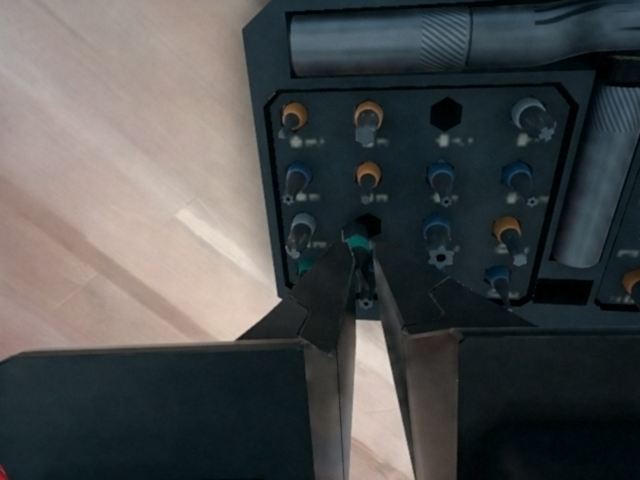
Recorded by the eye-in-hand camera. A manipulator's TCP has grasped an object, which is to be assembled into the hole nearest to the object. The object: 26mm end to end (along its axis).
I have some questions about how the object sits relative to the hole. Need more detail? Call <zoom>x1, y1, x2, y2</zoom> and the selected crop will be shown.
<zoom>270, 190, 410, 330</zoom>
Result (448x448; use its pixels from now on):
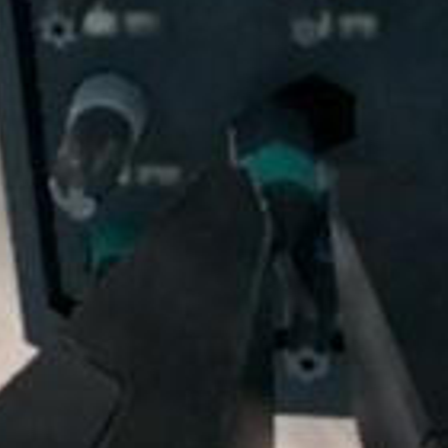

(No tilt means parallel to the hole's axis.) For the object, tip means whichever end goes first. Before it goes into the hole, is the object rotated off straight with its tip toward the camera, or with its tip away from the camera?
It's rotated with its tip away from the camera.

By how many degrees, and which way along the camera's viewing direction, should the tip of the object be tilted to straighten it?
7° toward the camera

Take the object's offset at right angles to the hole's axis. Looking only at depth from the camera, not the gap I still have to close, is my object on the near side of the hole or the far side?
It's on the far side.
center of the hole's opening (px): (313, 115)
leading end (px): (267, 132)
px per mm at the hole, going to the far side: 10.2
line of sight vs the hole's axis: 30 degrees
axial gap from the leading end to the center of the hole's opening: 1.3 mm
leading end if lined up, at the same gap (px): (313, 122)
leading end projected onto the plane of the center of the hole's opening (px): (268, 125)
